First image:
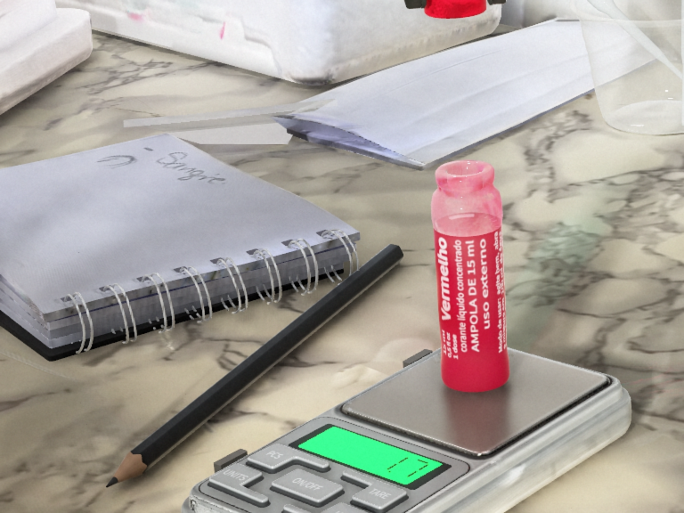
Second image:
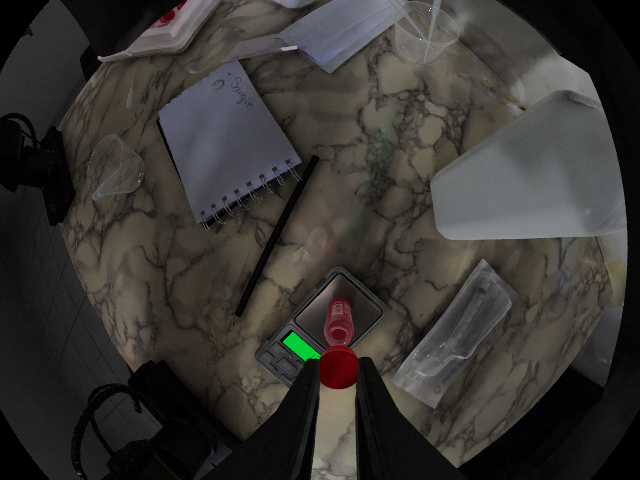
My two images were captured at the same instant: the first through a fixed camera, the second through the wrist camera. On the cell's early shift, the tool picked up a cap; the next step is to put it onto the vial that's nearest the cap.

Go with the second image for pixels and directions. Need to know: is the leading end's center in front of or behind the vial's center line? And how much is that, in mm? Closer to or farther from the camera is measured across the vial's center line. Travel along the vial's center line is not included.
in front, 5.0 mm
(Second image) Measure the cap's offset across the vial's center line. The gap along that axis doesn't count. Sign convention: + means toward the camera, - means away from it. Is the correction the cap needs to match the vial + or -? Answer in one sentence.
The correction is -.
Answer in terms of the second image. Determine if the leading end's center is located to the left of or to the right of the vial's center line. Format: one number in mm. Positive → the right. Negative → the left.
0.0
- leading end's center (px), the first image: (455, 11)
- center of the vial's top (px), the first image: (464, 168)
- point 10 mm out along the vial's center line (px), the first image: (462, 132)
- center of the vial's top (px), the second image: (338, 336)
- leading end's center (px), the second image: (338, 361)
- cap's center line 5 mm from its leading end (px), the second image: (338, 366)
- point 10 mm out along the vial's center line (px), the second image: (338, 343)
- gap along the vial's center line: 41.2 mm
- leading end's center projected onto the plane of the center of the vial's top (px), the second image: (338, 328)
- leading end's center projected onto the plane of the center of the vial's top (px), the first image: (463, 162)
